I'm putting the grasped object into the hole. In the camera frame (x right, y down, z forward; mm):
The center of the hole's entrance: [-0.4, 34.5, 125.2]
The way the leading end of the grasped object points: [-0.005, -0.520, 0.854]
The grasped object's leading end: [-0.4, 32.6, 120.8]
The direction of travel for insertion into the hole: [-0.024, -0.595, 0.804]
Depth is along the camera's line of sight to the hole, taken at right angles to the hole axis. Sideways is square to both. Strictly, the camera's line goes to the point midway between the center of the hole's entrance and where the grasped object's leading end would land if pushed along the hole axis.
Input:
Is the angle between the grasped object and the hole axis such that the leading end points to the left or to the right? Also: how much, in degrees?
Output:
1 degree right
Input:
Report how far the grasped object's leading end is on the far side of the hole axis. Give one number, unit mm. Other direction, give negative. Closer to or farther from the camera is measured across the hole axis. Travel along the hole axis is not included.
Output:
-4.1
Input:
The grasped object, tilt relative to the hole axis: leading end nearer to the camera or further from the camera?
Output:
Further
